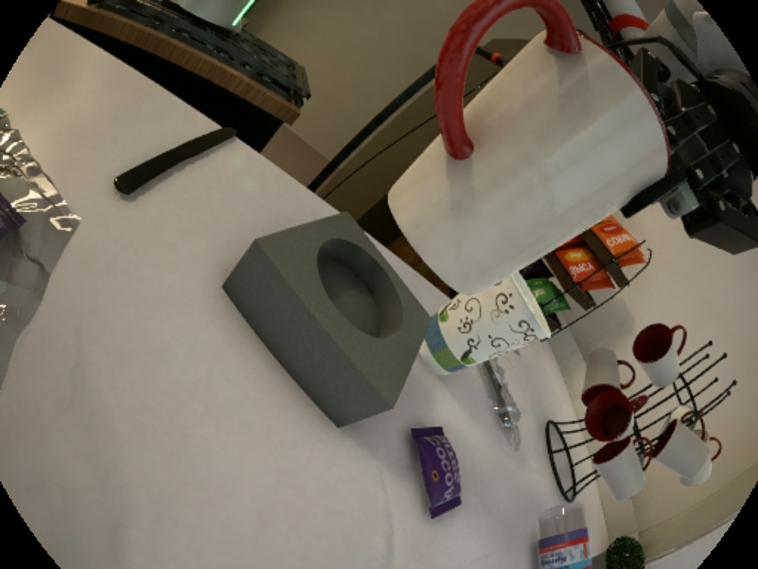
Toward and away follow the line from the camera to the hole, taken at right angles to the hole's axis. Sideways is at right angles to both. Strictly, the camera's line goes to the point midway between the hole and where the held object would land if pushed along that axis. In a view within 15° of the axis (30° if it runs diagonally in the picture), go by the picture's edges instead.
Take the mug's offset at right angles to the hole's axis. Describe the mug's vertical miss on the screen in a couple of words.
Too far down
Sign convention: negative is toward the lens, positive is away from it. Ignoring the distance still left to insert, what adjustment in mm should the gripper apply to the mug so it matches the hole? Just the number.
11.6
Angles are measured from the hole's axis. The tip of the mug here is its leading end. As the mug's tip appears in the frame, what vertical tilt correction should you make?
Tip tilted up
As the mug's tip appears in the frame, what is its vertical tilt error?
Tip tilted down
